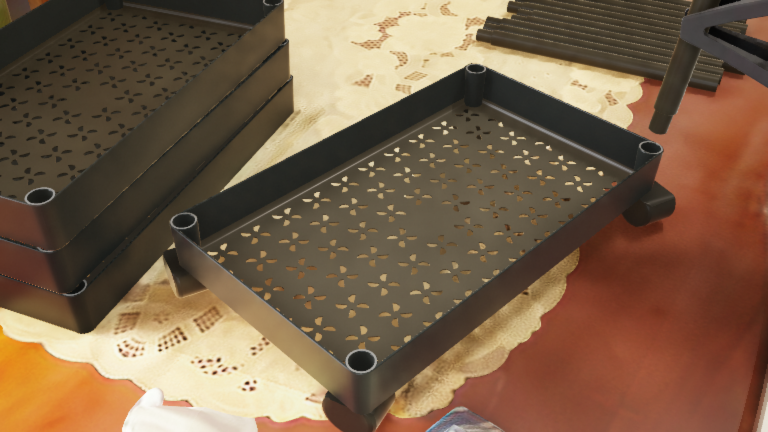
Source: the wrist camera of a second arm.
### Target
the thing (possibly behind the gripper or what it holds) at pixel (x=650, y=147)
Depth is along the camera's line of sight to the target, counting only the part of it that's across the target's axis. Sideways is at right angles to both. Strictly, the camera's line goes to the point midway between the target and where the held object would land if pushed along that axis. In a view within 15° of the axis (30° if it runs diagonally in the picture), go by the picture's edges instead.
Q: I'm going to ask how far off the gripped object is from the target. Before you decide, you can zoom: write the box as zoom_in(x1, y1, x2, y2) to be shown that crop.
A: zoom_in(580, 60, 690, 170)
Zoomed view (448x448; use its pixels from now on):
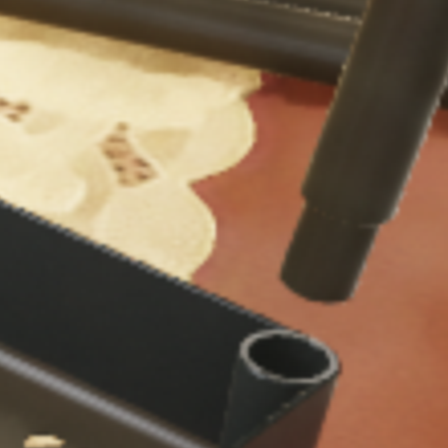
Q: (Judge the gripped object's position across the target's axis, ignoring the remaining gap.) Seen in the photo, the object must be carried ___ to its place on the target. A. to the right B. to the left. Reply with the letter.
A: B
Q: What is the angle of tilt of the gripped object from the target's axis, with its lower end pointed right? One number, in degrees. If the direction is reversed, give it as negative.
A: -5.7
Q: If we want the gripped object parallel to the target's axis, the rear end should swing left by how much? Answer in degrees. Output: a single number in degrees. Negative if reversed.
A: 5.7
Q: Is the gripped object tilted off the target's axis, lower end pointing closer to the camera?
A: yes
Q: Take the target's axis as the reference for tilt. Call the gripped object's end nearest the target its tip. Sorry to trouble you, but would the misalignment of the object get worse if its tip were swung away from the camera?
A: No
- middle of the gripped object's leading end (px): (315, 285)
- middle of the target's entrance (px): (288, 356)
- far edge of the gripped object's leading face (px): (319, 268)
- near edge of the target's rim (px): (283, 376)
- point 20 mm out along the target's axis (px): (311, 263)
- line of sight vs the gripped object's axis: 63.4°
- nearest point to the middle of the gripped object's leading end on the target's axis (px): (308, 279)
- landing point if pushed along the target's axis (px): (296, 363)
